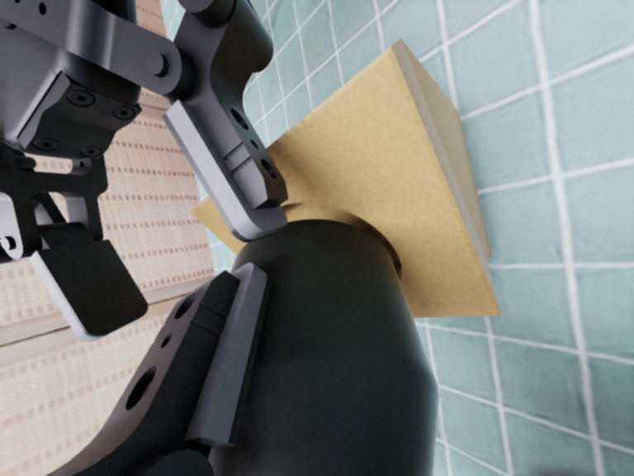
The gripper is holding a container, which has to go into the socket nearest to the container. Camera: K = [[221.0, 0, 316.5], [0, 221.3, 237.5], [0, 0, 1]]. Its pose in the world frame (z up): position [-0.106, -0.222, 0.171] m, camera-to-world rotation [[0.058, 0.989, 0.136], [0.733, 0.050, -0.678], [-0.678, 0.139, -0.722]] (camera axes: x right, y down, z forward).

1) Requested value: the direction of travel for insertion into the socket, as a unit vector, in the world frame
[-0.55, -0.25, -0.80]

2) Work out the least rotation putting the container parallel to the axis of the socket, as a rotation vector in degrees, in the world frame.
[19, -2, -12]

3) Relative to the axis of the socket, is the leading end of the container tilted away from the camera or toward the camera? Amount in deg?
away, 14°

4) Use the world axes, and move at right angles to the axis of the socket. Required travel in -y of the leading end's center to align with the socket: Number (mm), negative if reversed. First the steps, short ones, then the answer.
Move right ≈ 0.0 mm, along [0.42, 0.74, -0.52]
Move away from the camera ≈ 0.7 mm, along [0.72, -0.62, -0.30]
y: 0.0 × 0.74 + 0.7 × -0.62 = -0.4 mm
So: 0.4

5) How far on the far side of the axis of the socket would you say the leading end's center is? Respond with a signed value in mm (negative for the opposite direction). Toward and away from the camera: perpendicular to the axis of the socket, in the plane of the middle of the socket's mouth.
-0.7

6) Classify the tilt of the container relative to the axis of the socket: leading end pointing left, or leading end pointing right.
left

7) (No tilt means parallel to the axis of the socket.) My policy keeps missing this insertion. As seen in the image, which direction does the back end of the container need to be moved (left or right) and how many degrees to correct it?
Left, 18 degrees
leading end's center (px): (313, 287)
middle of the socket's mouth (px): (323, 265)
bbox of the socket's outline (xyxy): [256, 202, 401, 307]
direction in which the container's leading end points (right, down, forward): [-0.03, -0.59, 0.81]
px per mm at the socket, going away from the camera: 1.1
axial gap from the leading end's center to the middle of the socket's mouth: 15.2 mm
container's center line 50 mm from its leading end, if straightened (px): (262, 412)
